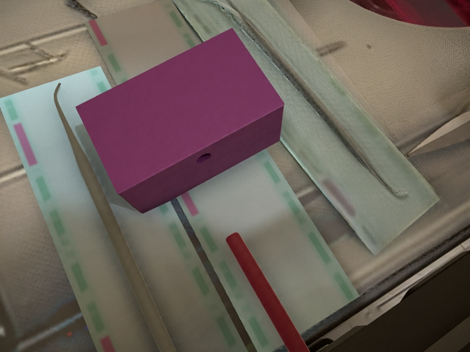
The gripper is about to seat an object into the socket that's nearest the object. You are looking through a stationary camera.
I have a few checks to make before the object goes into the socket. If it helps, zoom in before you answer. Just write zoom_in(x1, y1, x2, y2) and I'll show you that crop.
zoom_in(170, 120, 370, 320)
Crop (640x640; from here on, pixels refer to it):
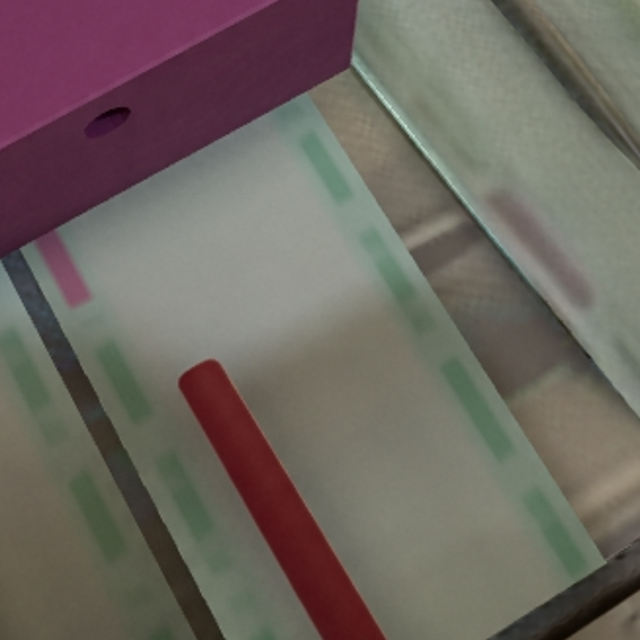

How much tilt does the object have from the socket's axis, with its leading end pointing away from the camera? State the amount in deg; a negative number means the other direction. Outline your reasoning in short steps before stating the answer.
If it were straight, the object would be seen about 79° from end-on
It's seen about 80° from end-on
Its back end leans 80 - 79 = 1° away from the camera, so its leading end points toward the camera
=> -1

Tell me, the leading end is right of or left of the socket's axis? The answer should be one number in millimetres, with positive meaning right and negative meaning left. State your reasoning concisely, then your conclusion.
Leading end at [195, 368], socket at [107, 122]
Gap along the axis ≈ 31.8 mm
Pushed straight in, it lands at [65, 139]
Its miss has a component of 44.1 px left
Scale that way ≈ 8.35 px/mm
Offset = 44.1 / 8.35 = 5.3 mm
=> -5.3

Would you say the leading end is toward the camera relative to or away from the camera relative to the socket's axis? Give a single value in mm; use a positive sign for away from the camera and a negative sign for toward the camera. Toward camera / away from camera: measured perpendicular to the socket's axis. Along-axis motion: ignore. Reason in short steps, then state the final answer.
Leading end at [195, 368], socket at [107, 122]
Gap along the axis ≈ 31.8 mm
Pushed straight in, it lands at [65, 139]
Its miss has a component of 5.5 px toward the camera
Scale that way ≈ 3.16 px/mm
Offset = 5.5 / 3.16 = 1.7 mm
=> -1.7

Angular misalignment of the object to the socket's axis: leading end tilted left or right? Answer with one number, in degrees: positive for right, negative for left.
-1

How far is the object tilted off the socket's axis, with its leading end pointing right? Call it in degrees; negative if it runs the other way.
-1

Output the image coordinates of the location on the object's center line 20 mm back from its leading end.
[289, 528]

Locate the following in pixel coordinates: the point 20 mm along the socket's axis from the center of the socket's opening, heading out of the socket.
[187, 260]

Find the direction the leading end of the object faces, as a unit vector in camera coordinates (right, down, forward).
[-0.50, -0.81, 0.29]

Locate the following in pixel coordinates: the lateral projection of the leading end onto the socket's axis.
[237, 347]

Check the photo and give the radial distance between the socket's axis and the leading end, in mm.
5.6
